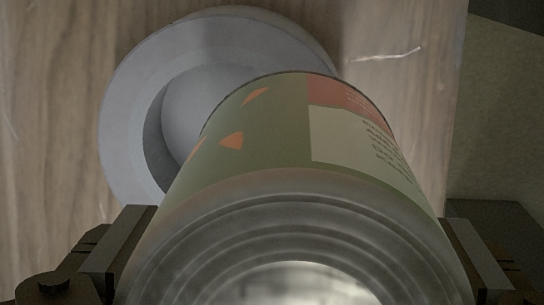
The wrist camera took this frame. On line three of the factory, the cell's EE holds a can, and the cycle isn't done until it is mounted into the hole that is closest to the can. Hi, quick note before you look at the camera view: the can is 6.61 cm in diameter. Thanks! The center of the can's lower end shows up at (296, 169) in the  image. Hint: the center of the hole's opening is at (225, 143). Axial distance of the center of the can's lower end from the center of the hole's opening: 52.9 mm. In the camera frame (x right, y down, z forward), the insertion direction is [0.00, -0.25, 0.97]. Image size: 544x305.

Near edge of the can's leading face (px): (319, 71)
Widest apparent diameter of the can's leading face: 204 px
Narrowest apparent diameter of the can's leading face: 192 px
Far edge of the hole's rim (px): (210, 218)
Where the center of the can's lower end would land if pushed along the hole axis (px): (297, 127)
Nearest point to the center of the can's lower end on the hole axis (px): (207, 189)

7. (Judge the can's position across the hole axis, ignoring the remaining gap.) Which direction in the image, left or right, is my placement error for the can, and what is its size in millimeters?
Right, 27 mm

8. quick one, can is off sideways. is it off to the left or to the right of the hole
to the right

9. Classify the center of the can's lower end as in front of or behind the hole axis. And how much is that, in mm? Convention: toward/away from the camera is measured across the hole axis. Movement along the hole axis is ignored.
13 mm in front

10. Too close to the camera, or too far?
Too close.

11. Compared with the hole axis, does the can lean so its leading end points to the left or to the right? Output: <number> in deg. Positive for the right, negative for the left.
0

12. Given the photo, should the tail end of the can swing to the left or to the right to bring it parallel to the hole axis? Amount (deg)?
0°
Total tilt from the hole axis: 0°
